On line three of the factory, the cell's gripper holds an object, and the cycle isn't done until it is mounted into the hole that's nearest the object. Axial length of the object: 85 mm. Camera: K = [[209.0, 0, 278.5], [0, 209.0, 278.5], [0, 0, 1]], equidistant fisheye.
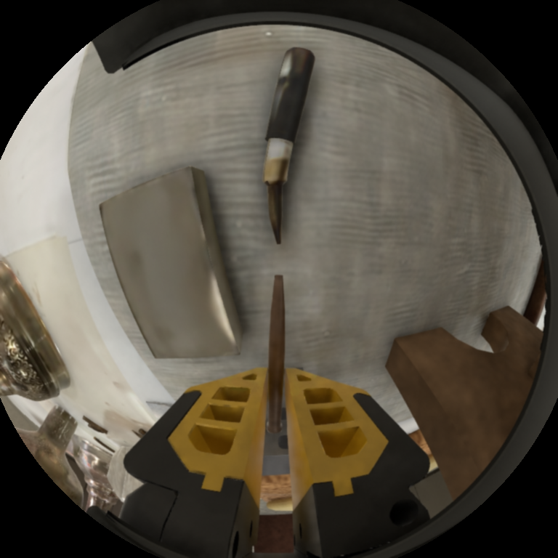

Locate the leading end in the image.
[274, 428]
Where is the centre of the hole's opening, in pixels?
[286, 441]
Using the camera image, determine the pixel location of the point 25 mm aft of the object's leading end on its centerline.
[275, 399]
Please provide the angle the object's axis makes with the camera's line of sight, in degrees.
34.9
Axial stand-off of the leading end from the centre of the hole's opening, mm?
20 mm
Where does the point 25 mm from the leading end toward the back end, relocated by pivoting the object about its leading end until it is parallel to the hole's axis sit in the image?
[274, 405]
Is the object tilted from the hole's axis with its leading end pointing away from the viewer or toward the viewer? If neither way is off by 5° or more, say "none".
Toward
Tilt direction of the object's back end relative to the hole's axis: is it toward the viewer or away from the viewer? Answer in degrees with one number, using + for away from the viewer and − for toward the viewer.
8.7
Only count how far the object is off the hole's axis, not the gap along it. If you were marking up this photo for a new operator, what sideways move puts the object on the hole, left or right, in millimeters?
Right, 7 mm
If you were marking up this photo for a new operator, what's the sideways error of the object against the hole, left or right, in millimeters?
Left, 7 mm
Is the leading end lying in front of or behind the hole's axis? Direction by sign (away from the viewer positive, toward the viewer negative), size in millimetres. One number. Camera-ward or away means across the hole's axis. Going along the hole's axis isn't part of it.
0
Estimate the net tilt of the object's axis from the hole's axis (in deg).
8.7
